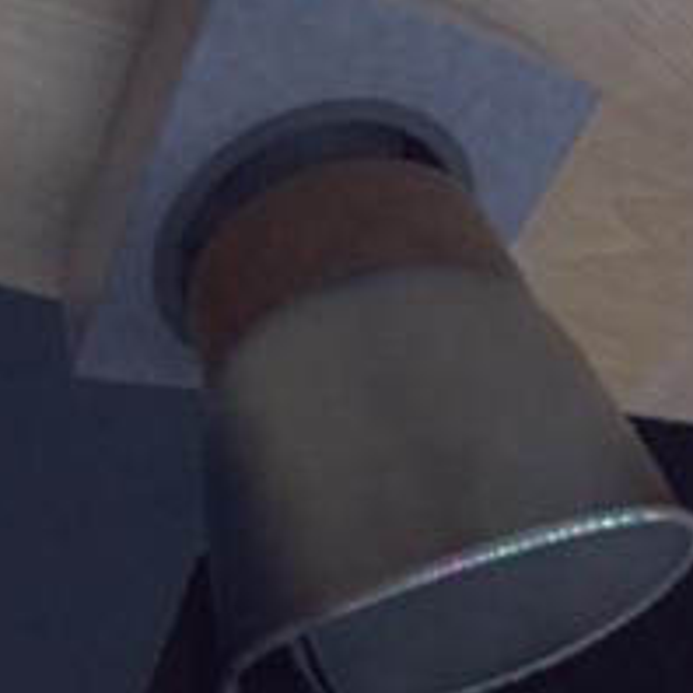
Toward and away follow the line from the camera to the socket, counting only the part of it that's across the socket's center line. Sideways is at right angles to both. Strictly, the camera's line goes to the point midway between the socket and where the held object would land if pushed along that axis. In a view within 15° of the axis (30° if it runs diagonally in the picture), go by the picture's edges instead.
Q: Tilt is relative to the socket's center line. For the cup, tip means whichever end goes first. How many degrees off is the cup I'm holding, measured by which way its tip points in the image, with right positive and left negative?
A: 7°
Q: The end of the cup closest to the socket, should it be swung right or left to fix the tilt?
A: It should be swung left.
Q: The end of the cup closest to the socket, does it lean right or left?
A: It leans right.
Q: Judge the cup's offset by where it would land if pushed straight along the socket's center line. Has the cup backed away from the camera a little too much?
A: No
